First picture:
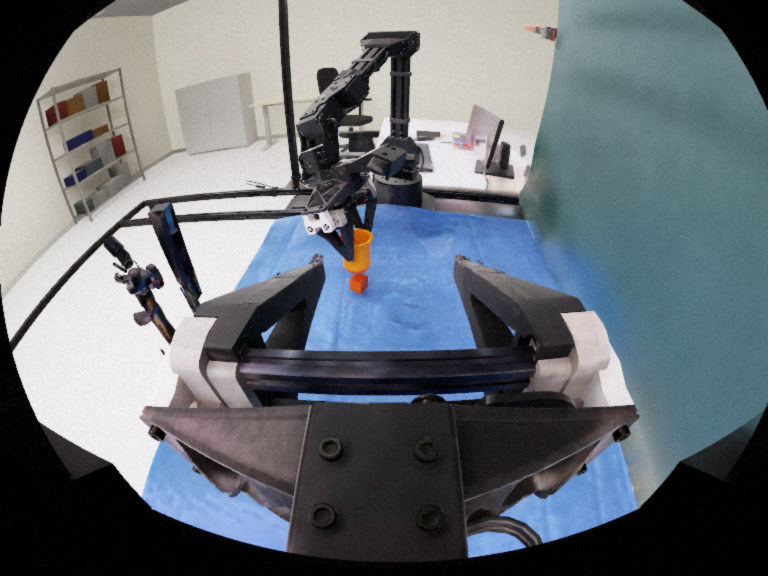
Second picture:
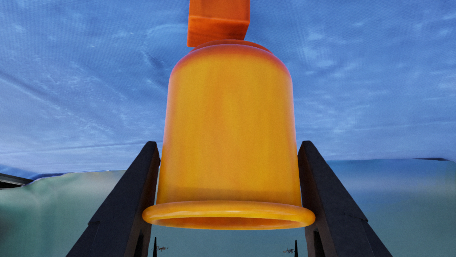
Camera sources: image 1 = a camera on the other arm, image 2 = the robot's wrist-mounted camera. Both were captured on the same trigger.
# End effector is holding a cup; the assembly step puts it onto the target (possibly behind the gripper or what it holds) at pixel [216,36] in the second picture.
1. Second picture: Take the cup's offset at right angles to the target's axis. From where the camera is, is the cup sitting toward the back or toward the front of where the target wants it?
front
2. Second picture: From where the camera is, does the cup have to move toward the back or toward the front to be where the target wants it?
back
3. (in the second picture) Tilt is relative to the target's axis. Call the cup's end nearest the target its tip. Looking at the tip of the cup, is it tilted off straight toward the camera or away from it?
Away
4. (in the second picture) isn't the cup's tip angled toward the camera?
no
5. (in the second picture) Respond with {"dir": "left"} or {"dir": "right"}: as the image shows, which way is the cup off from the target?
{"dir": "right"}
